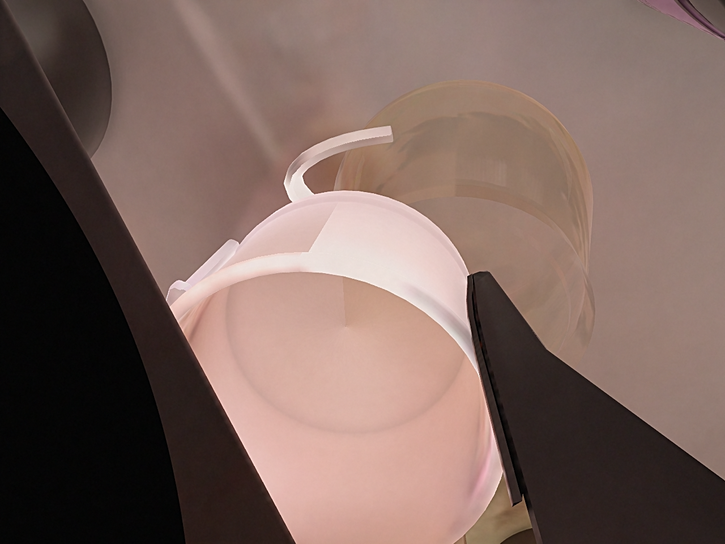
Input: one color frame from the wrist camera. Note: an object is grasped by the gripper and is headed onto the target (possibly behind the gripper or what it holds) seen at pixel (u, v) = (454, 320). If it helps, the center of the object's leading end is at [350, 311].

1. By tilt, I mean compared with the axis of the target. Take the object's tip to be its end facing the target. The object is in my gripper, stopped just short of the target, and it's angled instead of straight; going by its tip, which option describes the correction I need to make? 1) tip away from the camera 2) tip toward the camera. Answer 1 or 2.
2
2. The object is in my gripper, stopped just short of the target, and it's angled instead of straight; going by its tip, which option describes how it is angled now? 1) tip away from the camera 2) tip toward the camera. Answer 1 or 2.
1
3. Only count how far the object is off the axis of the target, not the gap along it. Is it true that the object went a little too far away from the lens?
No
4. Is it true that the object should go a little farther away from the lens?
Yes
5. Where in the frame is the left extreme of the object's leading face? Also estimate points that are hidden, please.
[229, 292]
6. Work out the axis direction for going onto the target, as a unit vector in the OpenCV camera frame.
[0.15, -0.50, 0.85]
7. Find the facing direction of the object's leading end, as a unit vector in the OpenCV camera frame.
[0.10, -0.35, 0.93]
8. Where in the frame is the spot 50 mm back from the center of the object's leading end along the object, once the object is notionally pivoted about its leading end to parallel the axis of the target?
[303, 463]
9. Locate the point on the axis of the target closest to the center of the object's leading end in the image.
[453, 342]
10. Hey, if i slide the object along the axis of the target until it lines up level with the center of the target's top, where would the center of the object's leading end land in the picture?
[356, 290]
